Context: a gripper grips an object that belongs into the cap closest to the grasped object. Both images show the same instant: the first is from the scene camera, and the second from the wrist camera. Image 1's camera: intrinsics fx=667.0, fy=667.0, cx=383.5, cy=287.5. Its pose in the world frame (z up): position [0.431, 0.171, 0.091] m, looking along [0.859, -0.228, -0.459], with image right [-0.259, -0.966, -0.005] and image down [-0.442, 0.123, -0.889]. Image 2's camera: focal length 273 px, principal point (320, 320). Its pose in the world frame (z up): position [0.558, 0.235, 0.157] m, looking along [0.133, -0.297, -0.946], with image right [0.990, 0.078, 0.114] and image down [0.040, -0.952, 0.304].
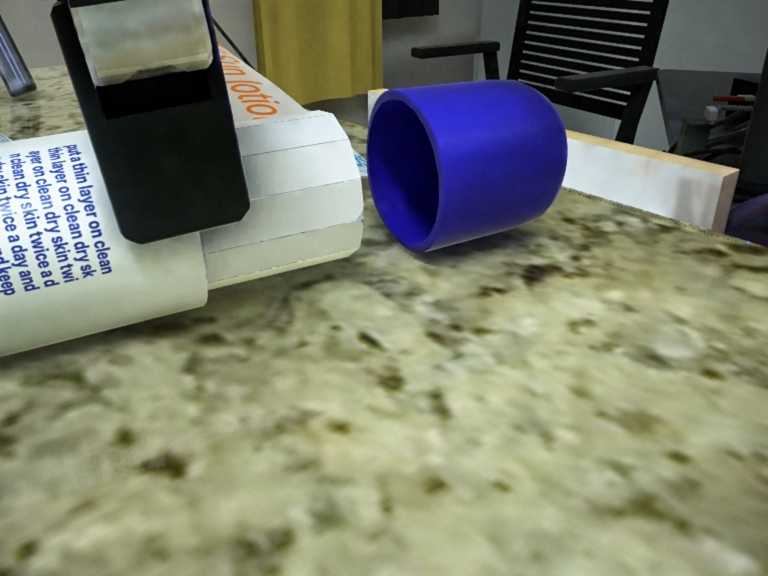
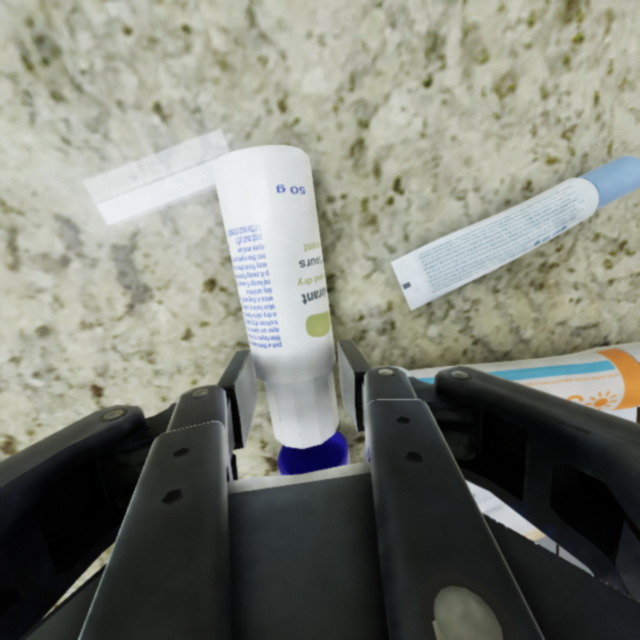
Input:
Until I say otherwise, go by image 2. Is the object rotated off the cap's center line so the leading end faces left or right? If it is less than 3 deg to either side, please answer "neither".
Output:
neither
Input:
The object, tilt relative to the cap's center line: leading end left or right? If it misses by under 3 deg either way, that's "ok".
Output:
ok
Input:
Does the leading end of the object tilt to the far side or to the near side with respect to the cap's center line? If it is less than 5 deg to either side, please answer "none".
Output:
none
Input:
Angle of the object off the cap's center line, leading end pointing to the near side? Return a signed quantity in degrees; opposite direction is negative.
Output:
1
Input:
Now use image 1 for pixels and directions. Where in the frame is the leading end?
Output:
(334, 184)
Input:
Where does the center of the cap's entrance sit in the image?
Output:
(400, 173)
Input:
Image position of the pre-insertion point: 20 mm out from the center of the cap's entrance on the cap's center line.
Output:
(322, 187)
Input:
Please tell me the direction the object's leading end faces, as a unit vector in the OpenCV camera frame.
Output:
[0.89, -0.24, 0.38]
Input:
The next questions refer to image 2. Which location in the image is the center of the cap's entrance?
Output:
(313, 451)
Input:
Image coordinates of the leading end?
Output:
(306, 424)
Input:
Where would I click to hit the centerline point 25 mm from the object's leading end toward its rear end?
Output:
(298, 379)
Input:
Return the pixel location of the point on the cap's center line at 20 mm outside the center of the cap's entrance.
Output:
(306, 419)
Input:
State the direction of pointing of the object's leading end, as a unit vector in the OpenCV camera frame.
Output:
[0.13, 0.95, 0.28]
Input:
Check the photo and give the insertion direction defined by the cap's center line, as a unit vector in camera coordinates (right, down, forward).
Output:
[0.14, 0.94, 0.31]
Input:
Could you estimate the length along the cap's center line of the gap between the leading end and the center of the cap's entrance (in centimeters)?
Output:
1.74
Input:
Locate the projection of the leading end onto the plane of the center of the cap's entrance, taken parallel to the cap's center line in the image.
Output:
(311, 452)
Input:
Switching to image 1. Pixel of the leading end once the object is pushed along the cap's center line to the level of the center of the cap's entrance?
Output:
(402, 172)
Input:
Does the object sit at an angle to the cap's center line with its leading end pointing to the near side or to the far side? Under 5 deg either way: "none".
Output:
none
